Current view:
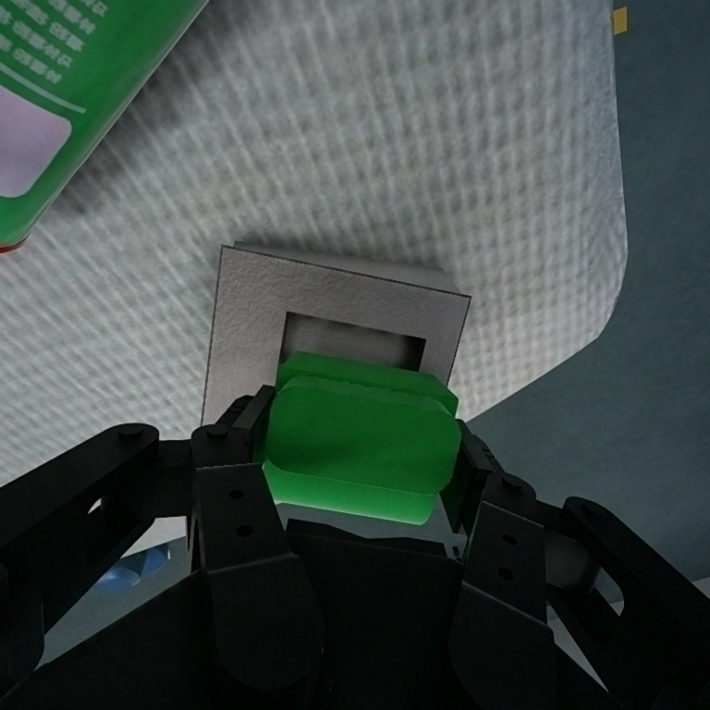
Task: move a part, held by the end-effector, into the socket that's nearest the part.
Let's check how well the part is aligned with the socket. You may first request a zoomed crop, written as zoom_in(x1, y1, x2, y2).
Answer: zoom_in(150, 180, 550, 580)
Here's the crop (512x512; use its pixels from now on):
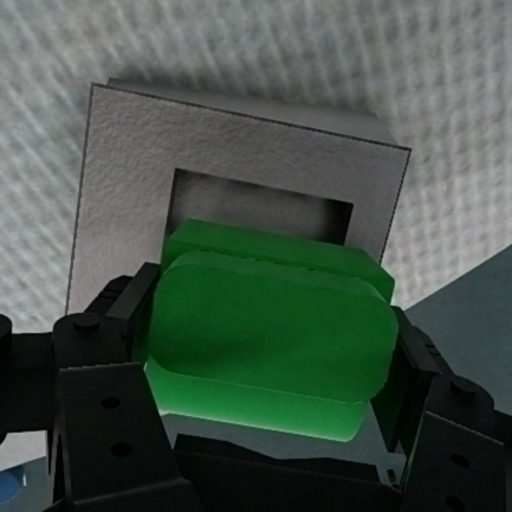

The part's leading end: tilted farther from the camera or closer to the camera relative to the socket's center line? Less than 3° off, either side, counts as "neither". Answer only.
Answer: Farther

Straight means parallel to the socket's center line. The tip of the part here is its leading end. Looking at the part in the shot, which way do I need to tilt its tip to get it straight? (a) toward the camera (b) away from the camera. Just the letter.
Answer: a

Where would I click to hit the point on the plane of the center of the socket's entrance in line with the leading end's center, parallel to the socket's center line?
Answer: (261, 307)

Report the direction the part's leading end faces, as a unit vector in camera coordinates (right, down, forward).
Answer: [-0.01, -0.15, 0.99]

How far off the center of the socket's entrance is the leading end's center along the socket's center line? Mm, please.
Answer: 7.0 mm

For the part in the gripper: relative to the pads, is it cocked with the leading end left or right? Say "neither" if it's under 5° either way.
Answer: neither

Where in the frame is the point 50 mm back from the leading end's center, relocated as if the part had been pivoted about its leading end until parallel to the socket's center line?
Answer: (259, 400)

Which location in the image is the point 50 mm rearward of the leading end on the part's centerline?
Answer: (261, 386)

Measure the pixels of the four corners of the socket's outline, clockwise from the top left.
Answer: (174, 167), (354, 203), (315, 359), (149, 328)

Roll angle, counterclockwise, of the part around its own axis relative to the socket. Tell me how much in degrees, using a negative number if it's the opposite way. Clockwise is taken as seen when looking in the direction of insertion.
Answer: +1

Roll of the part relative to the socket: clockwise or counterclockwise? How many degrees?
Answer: Counterclockwise, 1°

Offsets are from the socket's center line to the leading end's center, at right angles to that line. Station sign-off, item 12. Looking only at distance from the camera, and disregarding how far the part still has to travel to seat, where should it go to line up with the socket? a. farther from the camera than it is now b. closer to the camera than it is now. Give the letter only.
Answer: b

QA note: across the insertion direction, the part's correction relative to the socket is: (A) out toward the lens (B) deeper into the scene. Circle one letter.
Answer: A

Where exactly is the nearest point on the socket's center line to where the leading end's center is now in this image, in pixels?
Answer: (247, 274)

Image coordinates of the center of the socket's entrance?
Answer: (248, 267)

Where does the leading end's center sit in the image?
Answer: (261, 315)
